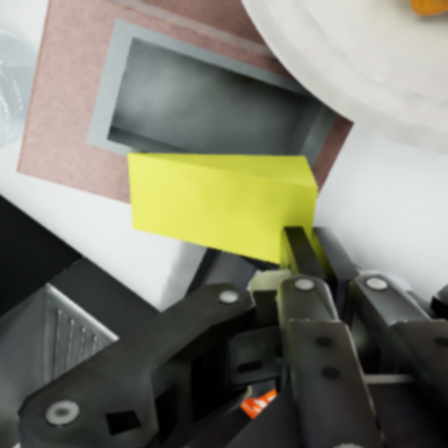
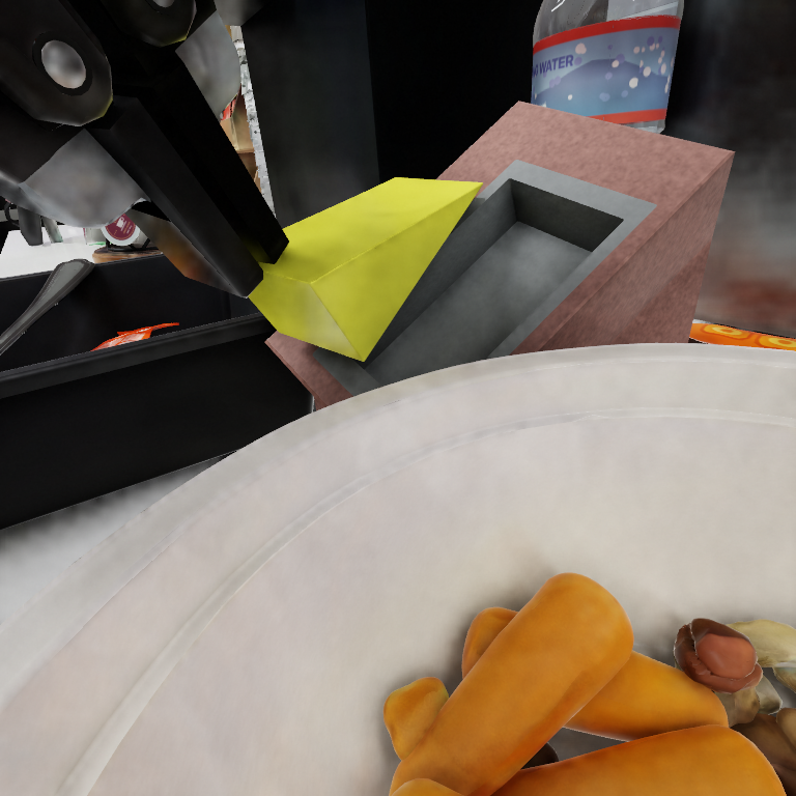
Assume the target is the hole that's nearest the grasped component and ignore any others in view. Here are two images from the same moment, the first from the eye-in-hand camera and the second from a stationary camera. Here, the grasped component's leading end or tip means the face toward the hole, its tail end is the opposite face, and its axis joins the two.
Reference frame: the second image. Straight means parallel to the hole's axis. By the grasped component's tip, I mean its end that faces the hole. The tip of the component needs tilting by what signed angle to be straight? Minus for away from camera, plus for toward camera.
-2°

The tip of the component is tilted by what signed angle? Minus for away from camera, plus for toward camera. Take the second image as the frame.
+2°

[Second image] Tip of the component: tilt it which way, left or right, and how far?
2° to the right

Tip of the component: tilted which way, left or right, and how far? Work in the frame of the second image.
2° to the left

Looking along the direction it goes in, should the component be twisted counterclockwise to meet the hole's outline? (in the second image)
No.

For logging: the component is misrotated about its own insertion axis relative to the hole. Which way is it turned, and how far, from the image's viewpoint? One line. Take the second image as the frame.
counterclockwise 18 degrees

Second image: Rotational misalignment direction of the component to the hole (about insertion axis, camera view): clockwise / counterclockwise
counterclockwise

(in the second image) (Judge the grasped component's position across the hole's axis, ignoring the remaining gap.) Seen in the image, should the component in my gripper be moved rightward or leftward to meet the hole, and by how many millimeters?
Rightward, 17 mm

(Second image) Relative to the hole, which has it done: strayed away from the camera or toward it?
away

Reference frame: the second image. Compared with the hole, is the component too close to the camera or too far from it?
Too far

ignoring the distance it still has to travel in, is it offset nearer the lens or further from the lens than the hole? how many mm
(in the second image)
further from the lens, 18 mm
